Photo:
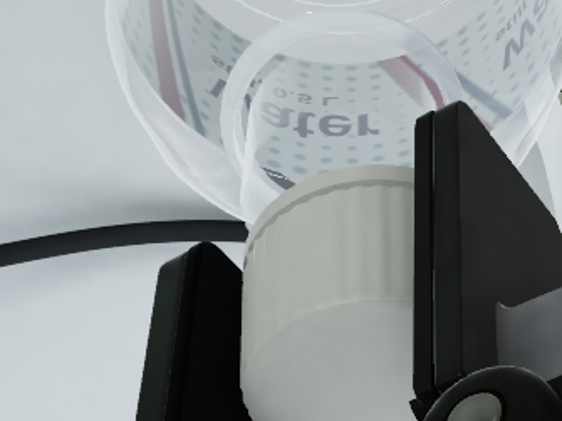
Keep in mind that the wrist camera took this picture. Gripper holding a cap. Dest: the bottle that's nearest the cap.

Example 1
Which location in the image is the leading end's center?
(375, 263)
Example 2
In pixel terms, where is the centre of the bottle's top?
(342, 200)
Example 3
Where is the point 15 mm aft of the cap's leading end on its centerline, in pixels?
(379, 371)
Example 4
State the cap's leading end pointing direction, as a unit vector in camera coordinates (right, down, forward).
[-0.03, -0.73, 0.69]
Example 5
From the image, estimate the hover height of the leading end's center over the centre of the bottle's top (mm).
9 mm
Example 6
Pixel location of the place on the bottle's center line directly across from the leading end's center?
(342, 245)
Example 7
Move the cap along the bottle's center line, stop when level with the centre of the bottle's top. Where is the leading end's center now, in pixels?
(373, 219)
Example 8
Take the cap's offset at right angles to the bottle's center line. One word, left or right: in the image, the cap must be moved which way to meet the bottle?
left
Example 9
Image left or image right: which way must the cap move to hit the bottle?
Image left
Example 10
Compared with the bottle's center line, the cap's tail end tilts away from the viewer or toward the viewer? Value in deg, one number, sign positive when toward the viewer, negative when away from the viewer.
-11
